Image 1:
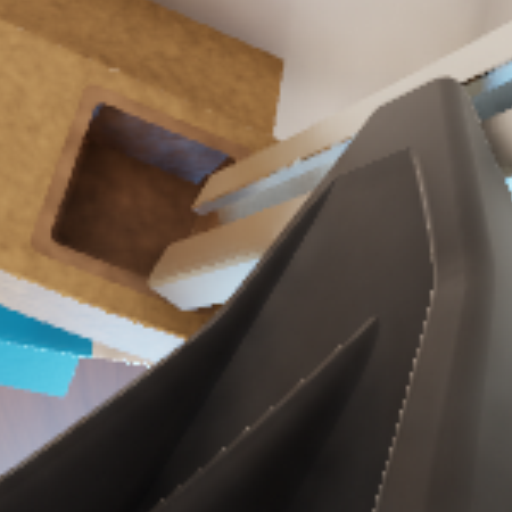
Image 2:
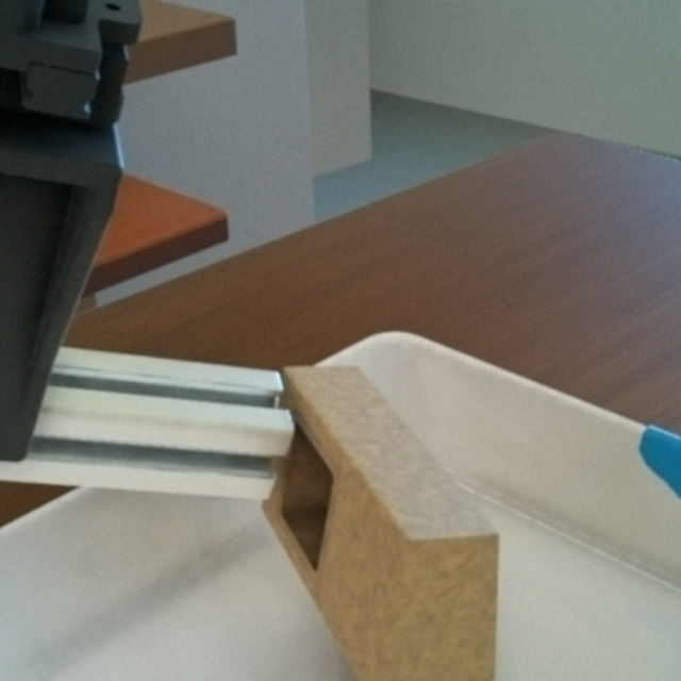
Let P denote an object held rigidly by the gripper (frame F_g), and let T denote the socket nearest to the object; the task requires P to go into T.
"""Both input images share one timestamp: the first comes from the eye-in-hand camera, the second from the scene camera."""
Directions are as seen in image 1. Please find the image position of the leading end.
(235, 265)
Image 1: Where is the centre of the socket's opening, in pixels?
(147, 198)
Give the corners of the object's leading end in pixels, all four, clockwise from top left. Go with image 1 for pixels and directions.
(213, 170), (319, 247), (258, 361), (144, 283)
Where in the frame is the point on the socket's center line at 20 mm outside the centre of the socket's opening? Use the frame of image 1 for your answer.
(197, 151)
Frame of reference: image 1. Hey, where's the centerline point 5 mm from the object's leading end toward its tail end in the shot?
(251, 261)
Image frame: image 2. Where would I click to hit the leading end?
(272, 435)
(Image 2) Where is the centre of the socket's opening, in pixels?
(305, 495)
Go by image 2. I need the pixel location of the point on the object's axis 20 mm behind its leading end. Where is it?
(181, 426)
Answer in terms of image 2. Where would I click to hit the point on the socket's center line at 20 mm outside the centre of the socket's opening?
(213, 501)
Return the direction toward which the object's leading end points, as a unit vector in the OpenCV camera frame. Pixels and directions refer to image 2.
[0.92, 0.12, 0.36]
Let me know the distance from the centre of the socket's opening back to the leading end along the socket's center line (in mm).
3.7 mm
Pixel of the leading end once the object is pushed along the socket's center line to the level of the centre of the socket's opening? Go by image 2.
(288, 434)
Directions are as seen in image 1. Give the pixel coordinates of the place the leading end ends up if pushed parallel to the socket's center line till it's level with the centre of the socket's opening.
(225, 271)
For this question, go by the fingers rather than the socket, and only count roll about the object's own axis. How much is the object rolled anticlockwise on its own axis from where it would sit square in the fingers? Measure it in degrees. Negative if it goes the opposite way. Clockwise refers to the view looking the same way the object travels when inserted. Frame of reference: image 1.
-1
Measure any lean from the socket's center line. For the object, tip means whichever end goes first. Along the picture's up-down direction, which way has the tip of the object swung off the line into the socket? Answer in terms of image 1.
Upward
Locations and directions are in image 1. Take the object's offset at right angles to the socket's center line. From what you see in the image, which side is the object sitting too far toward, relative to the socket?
The right
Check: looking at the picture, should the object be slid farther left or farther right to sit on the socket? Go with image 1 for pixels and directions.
Farther left
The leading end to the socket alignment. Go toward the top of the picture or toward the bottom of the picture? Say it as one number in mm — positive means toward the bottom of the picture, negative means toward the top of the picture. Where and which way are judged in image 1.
-9.6
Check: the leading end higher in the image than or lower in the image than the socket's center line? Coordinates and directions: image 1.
lower
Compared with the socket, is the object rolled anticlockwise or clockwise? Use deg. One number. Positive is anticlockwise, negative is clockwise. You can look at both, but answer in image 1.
-13
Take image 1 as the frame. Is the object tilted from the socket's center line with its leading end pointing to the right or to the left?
left
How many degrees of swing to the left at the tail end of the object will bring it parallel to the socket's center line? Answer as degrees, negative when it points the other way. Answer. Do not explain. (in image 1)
3
